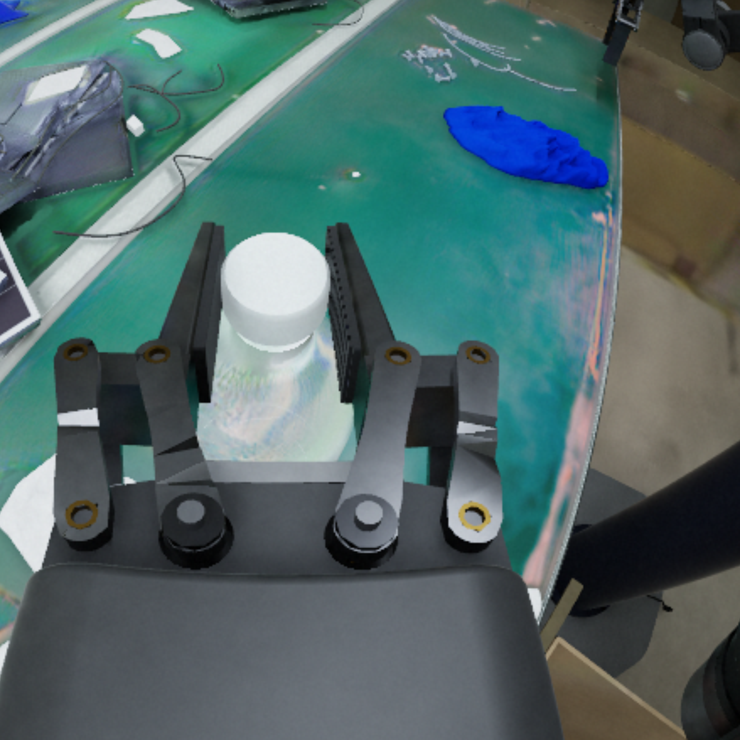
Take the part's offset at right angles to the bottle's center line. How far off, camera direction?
2 mm too close to the camera.
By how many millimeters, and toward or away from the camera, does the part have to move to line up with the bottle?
2 mm away from the camera.
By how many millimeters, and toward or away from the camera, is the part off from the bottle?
2 mm toward the camera.
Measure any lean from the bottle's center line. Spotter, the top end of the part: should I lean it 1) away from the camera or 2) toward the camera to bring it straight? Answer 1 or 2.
1
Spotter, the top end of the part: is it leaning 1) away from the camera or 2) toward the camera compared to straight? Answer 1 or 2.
2
